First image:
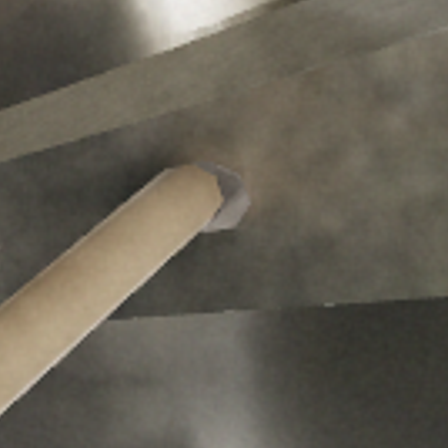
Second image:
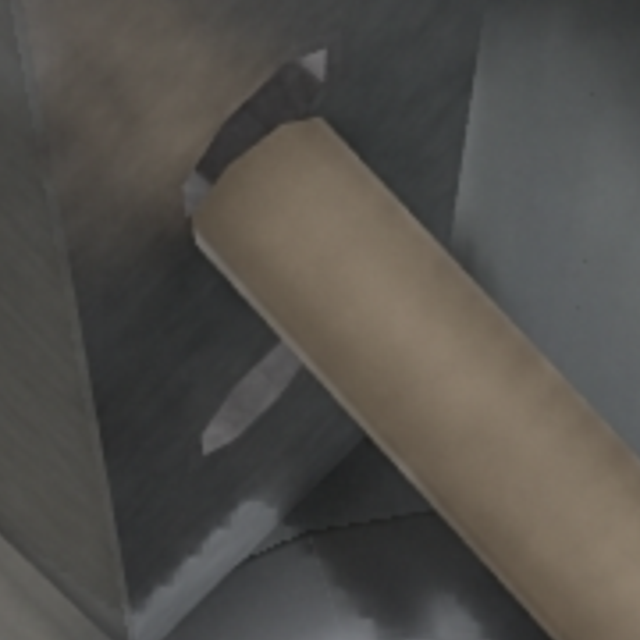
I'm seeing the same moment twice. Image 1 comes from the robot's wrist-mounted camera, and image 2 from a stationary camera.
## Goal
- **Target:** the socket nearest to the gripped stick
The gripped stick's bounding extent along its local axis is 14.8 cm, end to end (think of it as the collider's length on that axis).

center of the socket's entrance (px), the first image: x=204, y=197
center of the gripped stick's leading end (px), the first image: x=186, y=196
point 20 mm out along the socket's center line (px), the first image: x=141, y=266
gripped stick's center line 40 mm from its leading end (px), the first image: x=50, y=314
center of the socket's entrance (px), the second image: x=255, y=133
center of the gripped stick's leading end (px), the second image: x=257, y=180
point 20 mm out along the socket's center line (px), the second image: x=495, y=347
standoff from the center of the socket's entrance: 1.8 mm
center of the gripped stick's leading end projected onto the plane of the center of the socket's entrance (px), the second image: x=236, y=161
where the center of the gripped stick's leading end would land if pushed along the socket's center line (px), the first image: x=191, y=190
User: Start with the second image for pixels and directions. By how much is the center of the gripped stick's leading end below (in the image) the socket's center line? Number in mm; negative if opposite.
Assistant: 2.0
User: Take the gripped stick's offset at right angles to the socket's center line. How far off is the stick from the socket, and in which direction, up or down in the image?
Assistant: 2.0 mm down
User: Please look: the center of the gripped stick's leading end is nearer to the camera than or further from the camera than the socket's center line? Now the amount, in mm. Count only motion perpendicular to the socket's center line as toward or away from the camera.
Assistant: further, 1.0 mm
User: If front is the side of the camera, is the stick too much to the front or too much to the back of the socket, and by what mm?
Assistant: Too much to the back, 1.0 mm.
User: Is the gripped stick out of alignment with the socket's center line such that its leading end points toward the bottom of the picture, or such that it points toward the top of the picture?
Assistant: up
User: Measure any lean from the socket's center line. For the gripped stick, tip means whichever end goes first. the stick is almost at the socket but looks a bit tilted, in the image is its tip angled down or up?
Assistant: its tip is angled up.
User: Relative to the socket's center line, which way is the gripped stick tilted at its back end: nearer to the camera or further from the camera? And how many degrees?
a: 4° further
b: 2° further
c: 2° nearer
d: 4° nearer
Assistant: d
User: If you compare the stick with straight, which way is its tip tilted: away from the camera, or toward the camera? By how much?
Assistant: Away from the camera, 4 degrees
